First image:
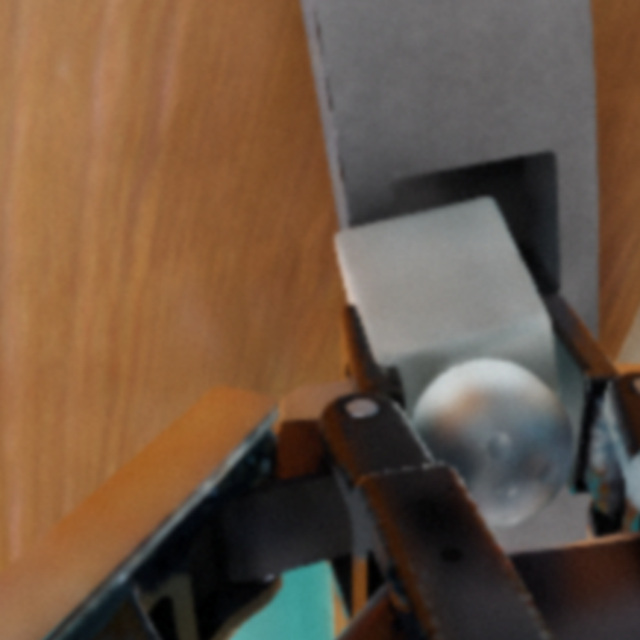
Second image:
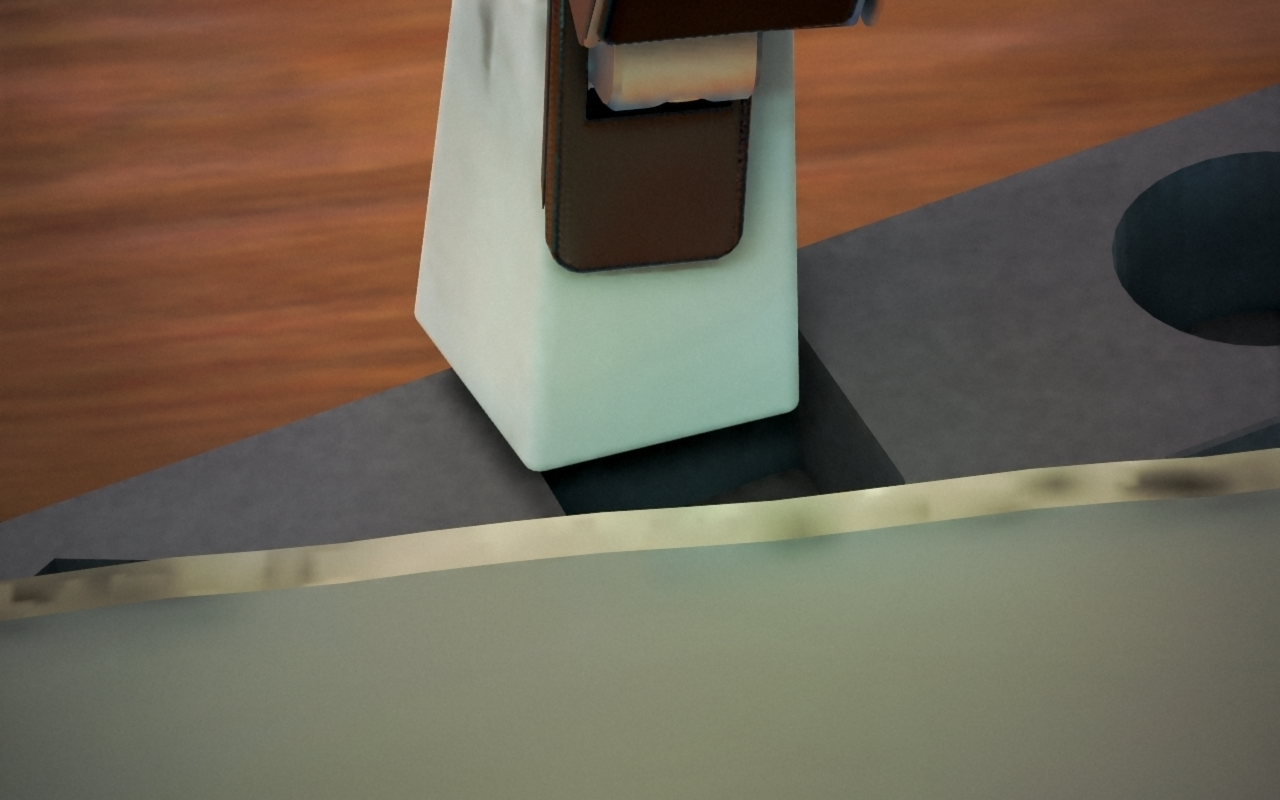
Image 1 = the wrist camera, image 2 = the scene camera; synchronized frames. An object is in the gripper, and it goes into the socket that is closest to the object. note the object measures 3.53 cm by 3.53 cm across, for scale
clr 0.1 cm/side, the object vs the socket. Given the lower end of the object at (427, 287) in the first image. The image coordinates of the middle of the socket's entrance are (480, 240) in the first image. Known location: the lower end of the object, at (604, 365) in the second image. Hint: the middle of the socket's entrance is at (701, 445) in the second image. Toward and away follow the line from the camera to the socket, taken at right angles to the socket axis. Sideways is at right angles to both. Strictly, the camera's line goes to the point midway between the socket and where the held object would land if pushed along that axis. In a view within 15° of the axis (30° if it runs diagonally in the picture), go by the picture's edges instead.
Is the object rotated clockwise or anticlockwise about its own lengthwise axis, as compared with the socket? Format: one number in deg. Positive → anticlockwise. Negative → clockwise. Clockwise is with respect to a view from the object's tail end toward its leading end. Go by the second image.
3.4
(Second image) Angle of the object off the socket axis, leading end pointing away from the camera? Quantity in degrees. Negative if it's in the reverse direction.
-5.0
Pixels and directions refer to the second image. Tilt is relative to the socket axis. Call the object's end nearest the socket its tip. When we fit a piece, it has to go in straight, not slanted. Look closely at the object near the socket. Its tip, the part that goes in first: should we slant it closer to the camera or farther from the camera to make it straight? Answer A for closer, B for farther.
B
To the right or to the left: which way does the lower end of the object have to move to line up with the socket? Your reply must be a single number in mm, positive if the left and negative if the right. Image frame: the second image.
-10
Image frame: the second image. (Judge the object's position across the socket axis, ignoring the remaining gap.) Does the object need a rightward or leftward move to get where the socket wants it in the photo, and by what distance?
Rightward, 10 mm
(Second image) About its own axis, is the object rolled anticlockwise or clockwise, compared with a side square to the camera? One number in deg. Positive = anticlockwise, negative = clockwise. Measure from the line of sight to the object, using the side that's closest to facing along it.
26.8
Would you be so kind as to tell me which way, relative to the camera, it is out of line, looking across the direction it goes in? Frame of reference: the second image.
Away from the camera
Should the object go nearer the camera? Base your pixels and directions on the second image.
Yes
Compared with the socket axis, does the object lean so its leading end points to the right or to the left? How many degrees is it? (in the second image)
left, 9.2°
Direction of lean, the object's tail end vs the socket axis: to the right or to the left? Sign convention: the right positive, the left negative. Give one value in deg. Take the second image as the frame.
9.2
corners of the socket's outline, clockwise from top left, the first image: (388, 180), (555, 149), (560, 293), (407, 324)
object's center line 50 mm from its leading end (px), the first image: (470, 395)
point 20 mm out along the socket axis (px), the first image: (504, 286)
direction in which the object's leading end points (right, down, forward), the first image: [0.01, -0.29, 0.96]
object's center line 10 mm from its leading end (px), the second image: (607, 295)
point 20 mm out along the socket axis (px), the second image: (684, 316)
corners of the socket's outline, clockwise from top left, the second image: (498, 404), (782, 306), (910, 487), (614, 594)
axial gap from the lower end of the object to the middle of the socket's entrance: 5 mm
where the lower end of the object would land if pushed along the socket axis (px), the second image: (608, 395)
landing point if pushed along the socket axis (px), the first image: (423, 275)
